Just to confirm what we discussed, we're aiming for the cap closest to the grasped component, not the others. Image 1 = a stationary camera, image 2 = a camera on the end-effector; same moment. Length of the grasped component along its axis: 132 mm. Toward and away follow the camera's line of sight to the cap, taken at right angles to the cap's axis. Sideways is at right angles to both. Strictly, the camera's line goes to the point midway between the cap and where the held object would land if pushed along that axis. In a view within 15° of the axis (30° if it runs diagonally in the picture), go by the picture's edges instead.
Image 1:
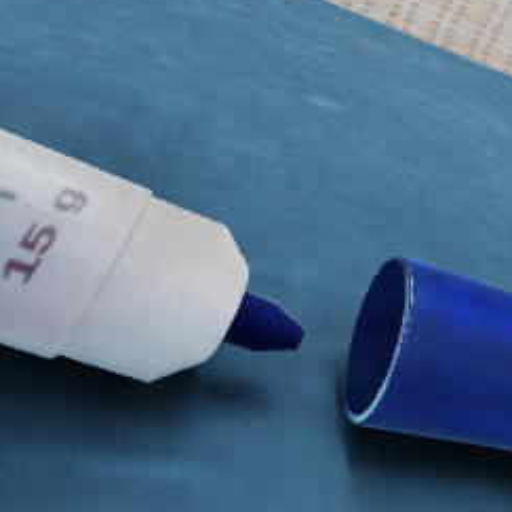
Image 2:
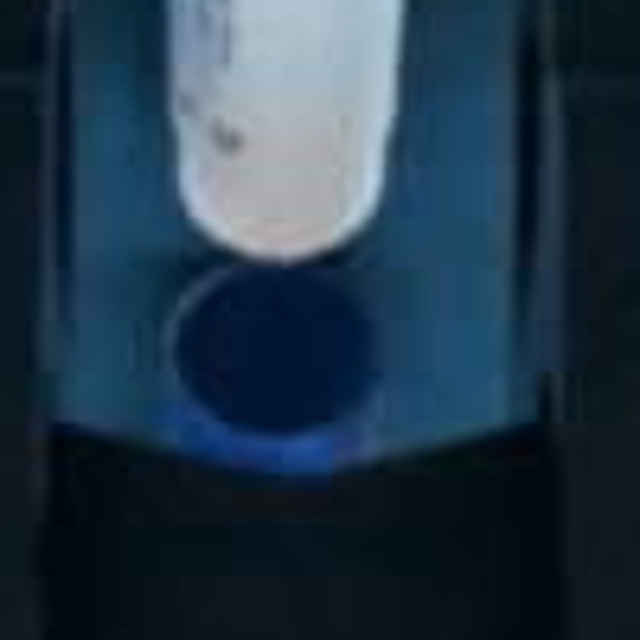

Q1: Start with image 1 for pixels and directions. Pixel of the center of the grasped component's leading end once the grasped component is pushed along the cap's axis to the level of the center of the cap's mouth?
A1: x=365, y=354
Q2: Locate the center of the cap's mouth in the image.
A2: x=375, y=332
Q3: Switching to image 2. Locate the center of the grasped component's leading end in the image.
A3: x=278, y=257
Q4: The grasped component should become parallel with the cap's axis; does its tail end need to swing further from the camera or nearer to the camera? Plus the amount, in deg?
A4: Further, 6°
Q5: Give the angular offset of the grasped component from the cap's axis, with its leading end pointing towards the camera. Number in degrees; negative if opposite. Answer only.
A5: -6
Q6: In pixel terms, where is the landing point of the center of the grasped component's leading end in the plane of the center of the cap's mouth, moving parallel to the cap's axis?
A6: x=276, y=319
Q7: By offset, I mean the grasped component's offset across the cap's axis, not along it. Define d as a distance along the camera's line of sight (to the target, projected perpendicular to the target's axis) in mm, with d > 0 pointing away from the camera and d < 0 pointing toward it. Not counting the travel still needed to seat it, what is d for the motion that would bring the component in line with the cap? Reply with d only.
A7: -2.4
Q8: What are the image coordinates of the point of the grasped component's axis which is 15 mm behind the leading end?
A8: x=281, y=145
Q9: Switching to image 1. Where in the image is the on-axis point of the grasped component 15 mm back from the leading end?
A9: x=158, y=287
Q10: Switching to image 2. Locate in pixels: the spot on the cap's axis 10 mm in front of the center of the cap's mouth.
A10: x=277, y=265
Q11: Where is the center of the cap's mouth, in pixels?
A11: x=274, y=348
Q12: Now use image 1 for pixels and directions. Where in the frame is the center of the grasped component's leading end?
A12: x=298, y=338
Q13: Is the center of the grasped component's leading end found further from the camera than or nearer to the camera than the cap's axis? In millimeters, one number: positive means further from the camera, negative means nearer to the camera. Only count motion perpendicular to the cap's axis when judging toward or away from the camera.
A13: 1.3
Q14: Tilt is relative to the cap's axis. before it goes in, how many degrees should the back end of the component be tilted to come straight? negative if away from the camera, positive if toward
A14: -3°
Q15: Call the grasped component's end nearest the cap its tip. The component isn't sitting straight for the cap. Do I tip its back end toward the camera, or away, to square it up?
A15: Away
